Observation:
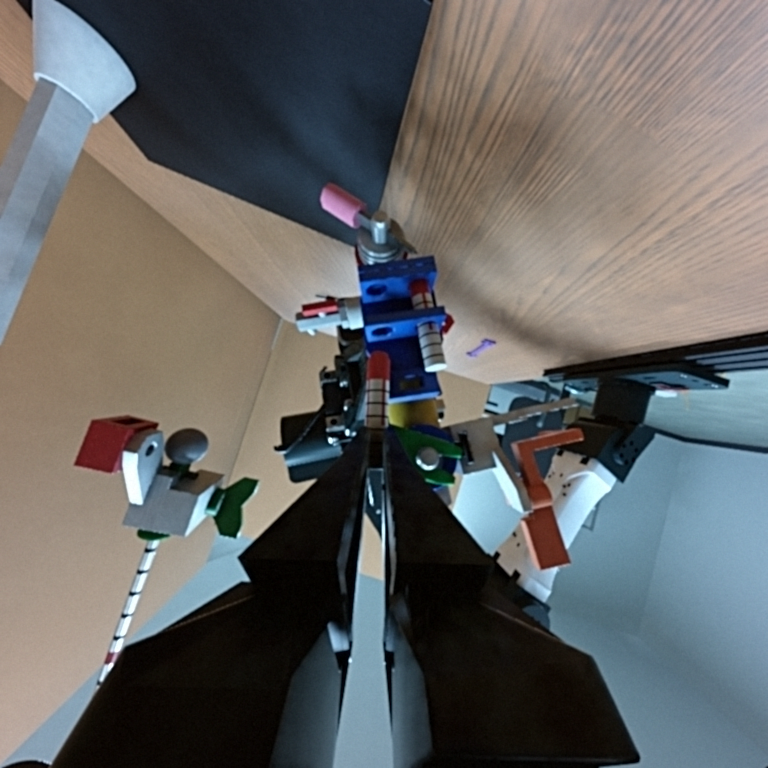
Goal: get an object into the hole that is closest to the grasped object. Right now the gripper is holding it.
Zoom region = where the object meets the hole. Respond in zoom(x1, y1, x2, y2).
zoom(310, 290, 460, 440)
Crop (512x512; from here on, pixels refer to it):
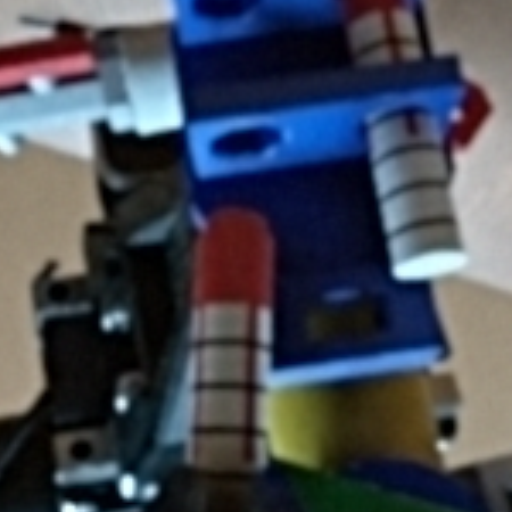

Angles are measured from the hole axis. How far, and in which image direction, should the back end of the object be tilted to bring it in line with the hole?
10° to the right

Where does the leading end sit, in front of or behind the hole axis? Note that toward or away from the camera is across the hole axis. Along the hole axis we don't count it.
In front

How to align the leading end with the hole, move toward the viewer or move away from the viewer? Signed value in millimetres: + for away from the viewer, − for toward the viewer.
6.3
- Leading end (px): (235, 217)
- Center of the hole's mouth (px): (248, 143)
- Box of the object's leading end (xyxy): [204, 206, 267, 227]
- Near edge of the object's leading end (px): (233, 206)
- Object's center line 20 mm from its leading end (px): (230, 378)
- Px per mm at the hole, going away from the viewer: 3.1
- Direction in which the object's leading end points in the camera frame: [0.03, -0.98, 0.21]
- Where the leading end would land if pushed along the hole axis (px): (221, 127)
